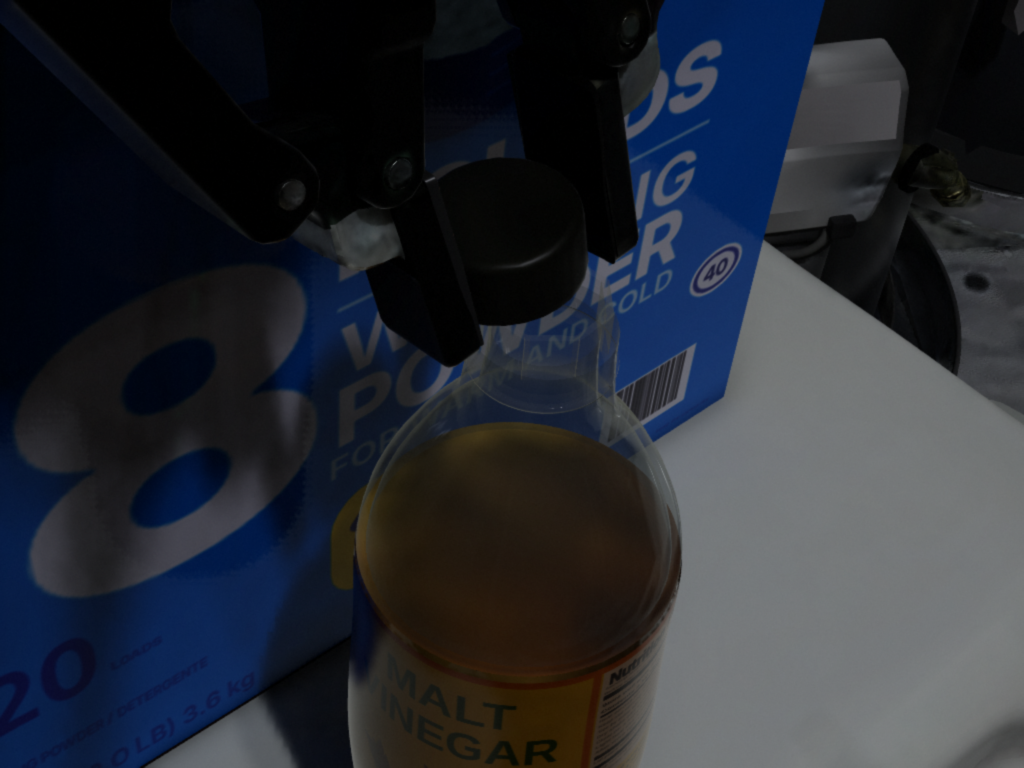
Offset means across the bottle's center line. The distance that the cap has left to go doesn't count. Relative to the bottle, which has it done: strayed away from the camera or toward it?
away
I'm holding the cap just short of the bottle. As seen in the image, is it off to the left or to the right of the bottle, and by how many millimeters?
To the left, 8 mm
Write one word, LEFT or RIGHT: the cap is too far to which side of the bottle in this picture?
LEFT
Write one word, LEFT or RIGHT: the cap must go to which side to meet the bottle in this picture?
RIGHT
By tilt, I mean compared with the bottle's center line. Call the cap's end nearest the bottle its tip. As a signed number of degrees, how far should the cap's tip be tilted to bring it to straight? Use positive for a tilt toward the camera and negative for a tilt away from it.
+6°
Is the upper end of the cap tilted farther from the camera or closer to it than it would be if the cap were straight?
closer
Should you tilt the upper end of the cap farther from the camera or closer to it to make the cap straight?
farther
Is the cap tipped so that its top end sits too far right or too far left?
left
